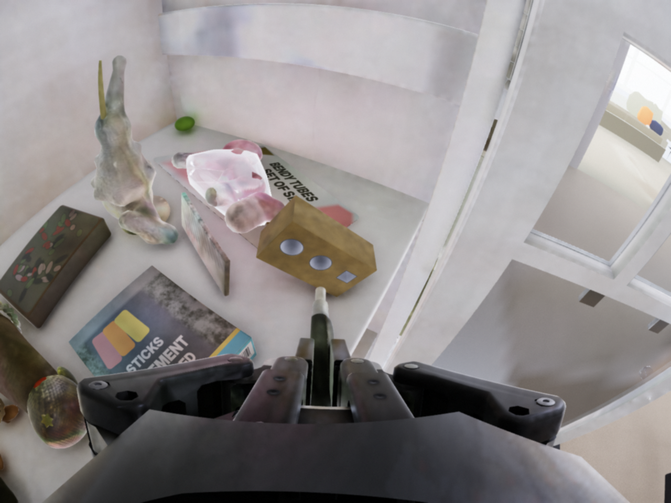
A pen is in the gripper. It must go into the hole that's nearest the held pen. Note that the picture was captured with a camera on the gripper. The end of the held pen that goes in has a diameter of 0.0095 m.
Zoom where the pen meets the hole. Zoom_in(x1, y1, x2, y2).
zoom_in(270, 240, 380, 350)
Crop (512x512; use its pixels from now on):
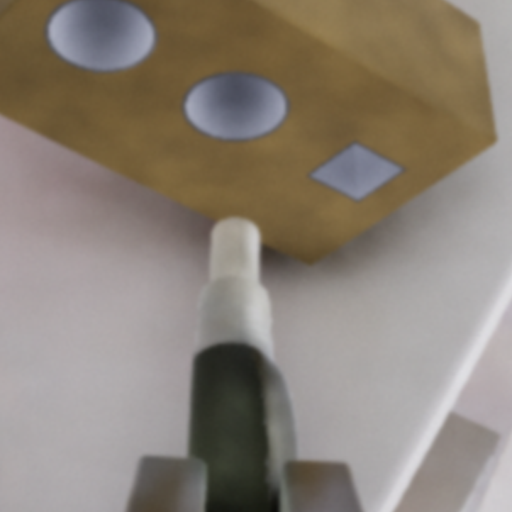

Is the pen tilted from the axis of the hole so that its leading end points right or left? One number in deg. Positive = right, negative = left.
0

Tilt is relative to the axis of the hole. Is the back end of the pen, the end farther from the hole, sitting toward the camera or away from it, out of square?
Toward the camera

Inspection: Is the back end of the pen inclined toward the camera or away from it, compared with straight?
The back end is inclined 8° toward the camera.

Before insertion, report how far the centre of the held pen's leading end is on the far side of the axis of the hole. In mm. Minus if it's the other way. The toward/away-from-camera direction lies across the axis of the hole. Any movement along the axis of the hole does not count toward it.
0

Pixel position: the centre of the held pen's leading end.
x=235, y=232

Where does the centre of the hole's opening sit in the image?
x=235, y=107

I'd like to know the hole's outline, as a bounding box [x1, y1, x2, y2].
[185, 74, 285, 139]

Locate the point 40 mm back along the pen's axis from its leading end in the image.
x=234, y=493

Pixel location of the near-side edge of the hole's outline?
x=235, y=74

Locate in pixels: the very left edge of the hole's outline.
x=185, y=107

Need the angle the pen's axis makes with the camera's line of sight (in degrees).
47 deg

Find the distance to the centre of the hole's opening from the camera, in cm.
20.0 cm

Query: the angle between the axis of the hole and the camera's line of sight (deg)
49 deg

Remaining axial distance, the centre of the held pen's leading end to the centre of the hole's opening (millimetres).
21 mm

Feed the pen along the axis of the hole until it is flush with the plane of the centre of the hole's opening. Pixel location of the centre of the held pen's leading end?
x=235, y=108

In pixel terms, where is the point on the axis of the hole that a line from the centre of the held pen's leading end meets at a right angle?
x=235, y=231
